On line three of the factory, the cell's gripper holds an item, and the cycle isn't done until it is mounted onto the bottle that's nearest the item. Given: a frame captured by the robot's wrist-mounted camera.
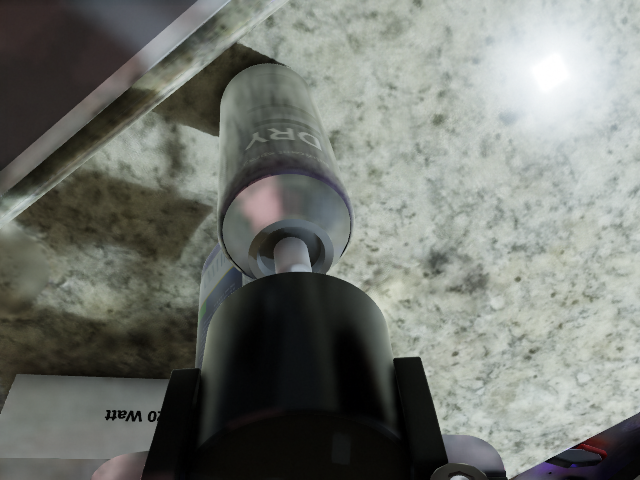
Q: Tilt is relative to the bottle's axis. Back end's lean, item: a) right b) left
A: b

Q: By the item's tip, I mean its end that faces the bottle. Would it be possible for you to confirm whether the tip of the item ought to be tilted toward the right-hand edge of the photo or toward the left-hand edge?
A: It ought to be tilted toward the left-hand edge.

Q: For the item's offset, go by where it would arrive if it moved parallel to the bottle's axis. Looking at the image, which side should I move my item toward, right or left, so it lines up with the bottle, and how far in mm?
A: Right, 1.9 mm

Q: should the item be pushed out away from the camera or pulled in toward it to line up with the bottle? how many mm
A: pushed out away from the camera, 0.7 mm

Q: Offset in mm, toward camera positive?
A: 0.7 mm
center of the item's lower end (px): (298, 343)
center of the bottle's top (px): (295, 279)
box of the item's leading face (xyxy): [206, 271, 388, 404]
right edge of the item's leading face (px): (388, 334)
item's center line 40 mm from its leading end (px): (300, 464)
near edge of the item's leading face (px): (286, 271)
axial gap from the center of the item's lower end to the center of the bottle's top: 31.5 mm
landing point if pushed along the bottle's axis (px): (288, 278)
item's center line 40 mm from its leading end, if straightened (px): (314, 460)
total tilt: 5 deg
